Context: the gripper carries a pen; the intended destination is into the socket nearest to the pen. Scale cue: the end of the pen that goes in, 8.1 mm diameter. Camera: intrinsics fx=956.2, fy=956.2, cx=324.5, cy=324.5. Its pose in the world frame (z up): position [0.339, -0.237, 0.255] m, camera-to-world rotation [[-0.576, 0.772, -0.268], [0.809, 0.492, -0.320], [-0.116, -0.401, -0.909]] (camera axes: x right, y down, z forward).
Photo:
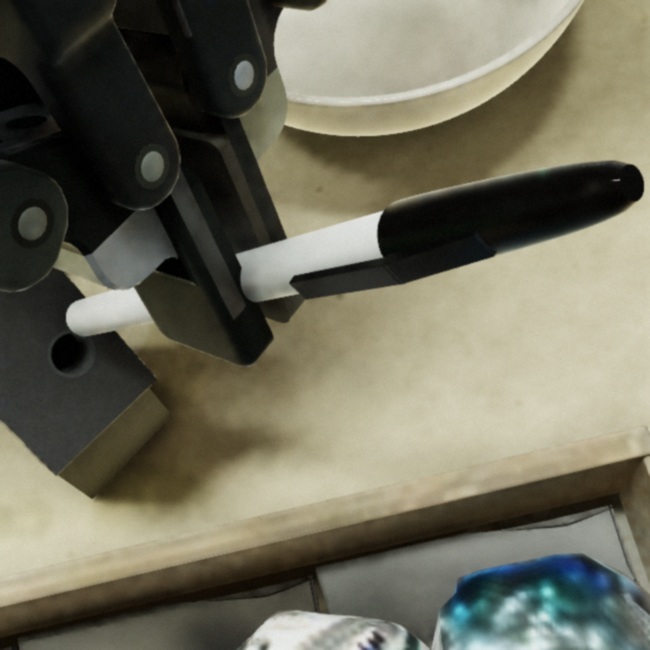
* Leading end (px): (81, 318)
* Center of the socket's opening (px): (71, 353)
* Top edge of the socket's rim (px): (71, 333)
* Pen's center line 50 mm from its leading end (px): (181, 293)
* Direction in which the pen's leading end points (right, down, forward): [-0.56, 0.08, 0.82]
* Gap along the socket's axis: 7.4 mm
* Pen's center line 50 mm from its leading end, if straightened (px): (156, 333)
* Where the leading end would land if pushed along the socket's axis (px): (73, 316)

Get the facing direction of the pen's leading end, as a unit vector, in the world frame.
[0.17, -0.68, -0.72]

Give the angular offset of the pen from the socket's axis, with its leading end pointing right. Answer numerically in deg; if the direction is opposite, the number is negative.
-6

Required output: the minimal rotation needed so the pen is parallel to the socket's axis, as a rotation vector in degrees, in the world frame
[-1, 7, -7]

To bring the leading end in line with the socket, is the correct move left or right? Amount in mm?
Left, 0.5 mm

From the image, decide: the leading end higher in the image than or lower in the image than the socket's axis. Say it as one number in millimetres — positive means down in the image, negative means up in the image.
-8.4

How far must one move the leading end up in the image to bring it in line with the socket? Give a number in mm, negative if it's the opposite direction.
-8.4

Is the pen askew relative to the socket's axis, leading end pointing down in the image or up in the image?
Down

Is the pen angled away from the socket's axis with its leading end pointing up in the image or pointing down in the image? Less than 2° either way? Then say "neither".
Down
